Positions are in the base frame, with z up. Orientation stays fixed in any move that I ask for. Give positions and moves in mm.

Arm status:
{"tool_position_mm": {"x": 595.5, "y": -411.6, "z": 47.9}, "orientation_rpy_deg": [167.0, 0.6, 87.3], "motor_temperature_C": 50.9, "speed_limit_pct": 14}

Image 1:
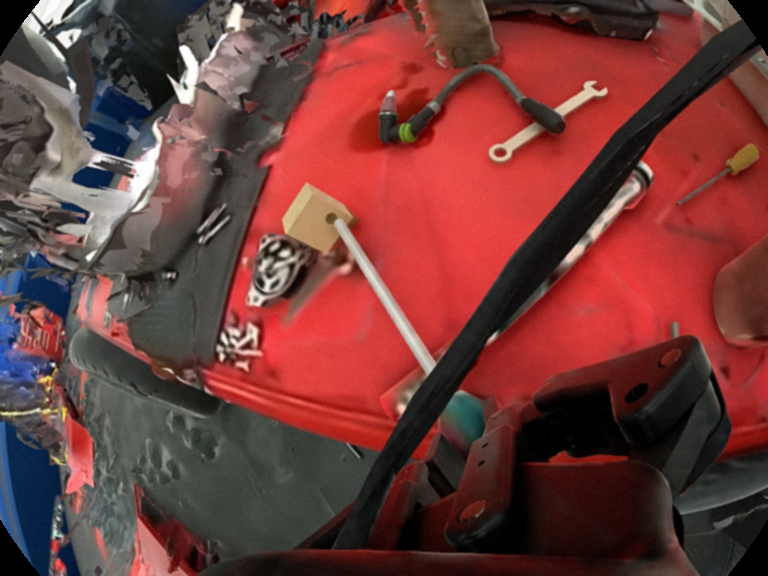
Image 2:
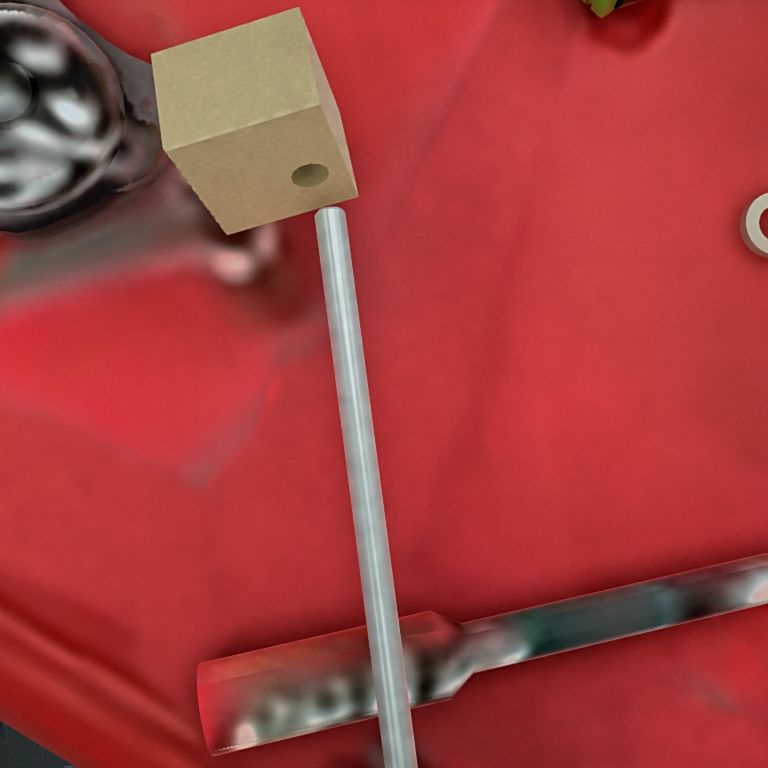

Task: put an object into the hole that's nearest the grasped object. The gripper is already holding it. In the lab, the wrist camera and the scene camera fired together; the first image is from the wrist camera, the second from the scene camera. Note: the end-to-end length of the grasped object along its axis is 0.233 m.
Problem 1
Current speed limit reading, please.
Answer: 14%
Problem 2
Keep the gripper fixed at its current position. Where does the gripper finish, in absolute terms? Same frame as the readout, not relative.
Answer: {"x": 595.5, "y": -411.6, "z": 47.9}
